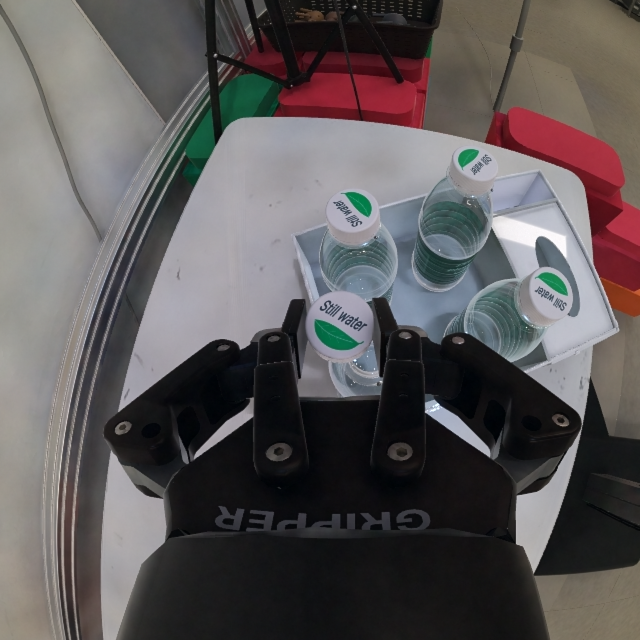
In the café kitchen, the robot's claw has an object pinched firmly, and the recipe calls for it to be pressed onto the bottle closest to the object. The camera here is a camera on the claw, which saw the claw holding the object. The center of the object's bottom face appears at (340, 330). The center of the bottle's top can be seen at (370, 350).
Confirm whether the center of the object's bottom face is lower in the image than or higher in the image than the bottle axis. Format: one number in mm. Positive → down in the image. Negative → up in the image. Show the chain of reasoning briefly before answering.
Lower end at (340, 330), bottle at (370, 350)
Gap along the axis ≈ 6.1 mm
Pushed straight on, it lands at (341, 332)
Its miss has a component of 18.8 px up in the image
Scale that way ≈ 1.95 px/mm
Offset = 18.8 / 1.95 = 9.6 mm
Final answer: -9.6
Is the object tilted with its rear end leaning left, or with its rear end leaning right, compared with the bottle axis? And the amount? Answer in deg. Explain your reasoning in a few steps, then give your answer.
Lower end at (340, 330)
10 mm back along its center line: (340, 326)
If it were straight, that would be at (338, 325)
The difference has a component of 1.9 px right
At about 2.15 px/mm, that's 1.9 / 2.15 = 0.9 mm
Its rear end leans asin(0.9 / 10) = 5° that way, so its lower end points left
Final answer: right, 5 degrees
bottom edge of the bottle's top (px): (371, 375)
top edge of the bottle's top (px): (369, 325)
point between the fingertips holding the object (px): (339, 317)
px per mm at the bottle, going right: 2.0
